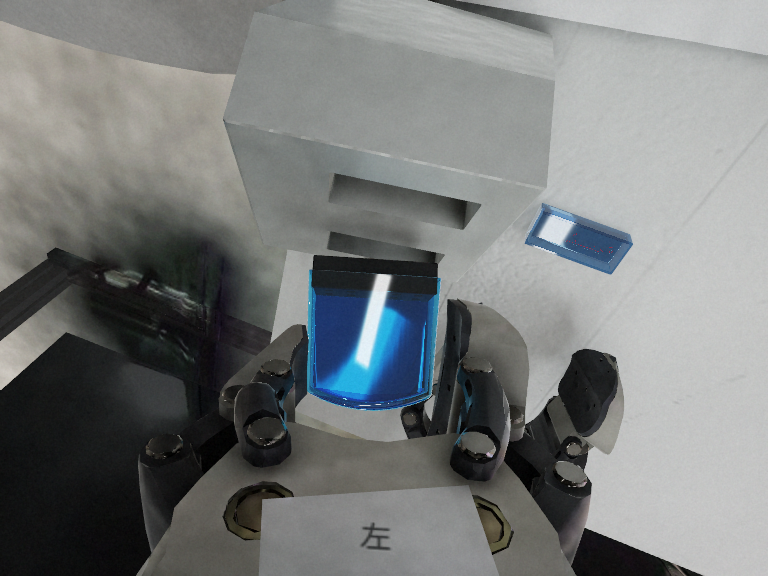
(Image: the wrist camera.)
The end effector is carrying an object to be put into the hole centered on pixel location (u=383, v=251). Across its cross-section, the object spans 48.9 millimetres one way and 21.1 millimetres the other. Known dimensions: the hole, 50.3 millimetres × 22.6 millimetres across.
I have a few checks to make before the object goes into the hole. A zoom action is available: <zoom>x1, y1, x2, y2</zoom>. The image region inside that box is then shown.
<zoom>150, 130, 560, 540</zoom>
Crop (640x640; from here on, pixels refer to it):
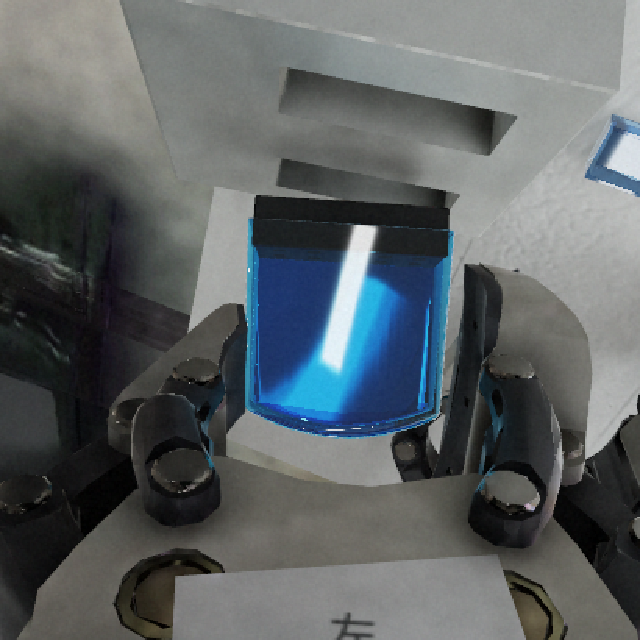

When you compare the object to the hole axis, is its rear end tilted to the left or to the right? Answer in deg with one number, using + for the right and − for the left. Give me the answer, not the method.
+6.9

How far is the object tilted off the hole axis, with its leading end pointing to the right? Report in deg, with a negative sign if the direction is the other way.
-6.9

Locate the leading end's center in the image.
(351, 207)

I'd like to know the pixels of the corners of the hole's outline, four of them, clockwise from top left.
(276, 157), (461, 194), (442, 219), (275, 186)

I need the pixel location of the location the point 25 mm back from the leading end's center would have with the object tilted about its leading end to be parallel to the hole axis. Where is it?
(333, 304)

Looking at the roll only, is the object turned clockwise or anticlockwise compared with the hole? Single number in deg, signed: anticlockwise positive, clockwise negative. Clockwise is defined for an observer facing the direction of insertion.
+2.1

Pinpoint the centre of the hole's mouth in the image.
(364, 189)

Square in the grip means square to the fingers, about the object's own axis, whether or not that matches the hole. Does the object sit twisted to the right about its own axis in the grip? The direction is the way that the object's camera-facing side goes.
Yes

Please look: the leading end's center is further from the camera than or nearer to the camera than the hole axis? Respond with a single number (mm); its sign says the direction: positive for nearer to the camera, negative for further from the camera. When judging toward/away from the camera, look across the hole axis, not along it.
+21.2

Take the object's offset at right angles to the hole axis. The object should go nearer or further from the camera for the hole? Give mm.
Further, 21.2 mm.

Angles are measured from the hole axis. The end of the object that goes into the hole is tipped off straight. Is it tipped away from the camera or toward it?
toward

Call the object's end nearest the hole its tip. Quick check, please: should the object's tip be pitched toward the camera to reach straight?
No

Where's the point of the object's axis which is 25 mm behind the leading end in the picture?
(345, 307)

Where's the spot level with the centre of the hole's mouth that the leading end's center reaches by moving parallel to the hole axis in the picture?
(359, 159)

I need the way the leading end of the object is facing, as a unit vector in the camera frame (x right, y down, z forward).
[0.05, -0.98, 0.19]

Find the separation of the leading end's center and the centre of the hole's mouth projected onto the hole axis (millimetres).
13.2
